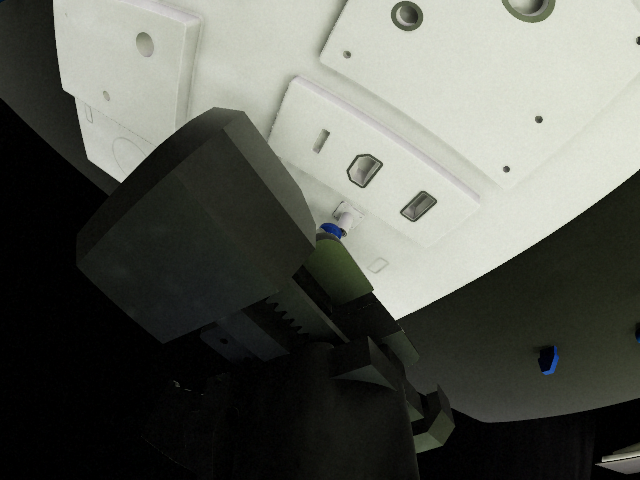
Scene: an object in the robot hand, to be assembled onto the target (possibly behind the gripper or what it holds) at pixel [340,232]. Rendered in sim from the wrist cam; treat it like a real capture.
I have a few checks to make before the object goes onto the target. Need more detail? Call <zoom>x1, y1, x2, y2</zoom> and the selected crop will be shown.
<zoom>270, 180, 370, 280</zoom>
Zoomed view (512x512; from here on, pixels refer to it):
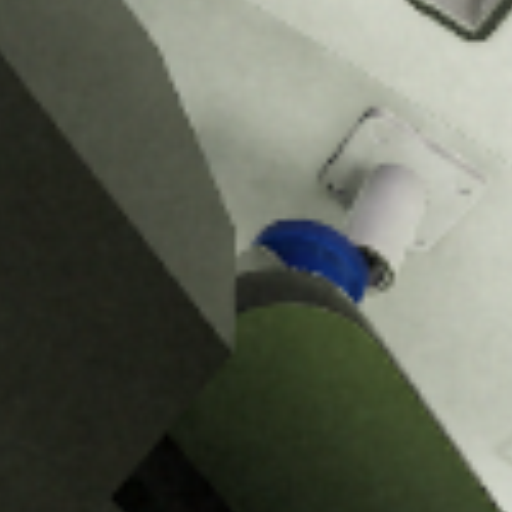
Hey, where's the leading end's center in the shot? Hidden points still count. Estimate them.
[311, 262]
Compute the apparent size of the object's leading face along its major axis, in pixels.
123 px
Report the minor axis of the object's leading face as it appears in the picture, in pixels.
84 px
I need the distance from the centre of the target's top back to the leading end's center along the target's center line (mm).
5.7 mm
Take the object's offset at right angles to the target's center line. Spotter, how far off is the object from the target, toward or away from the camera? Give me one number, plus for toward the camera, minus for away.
+4.5 mm
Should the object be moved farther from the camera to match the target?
Yes
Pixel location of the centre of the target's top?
[359, 271]
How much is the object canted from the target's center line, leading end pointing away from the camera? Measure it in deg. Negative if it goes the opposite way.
4
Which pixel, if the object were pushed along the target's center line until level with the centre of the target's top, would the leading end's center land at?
[328, 229]
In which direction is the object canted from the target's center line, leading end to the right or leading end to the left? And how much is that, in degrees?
left, 1°
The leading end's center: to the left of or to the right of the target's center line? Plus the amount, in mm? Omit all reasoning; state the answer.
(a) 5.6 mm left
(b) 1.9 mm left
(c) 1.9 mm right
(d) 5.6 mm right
a
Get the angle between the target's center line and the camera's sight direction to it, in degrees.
50°
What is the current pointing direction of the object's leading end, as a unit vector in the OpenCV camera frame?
[0.32, -0.68, 0.66]
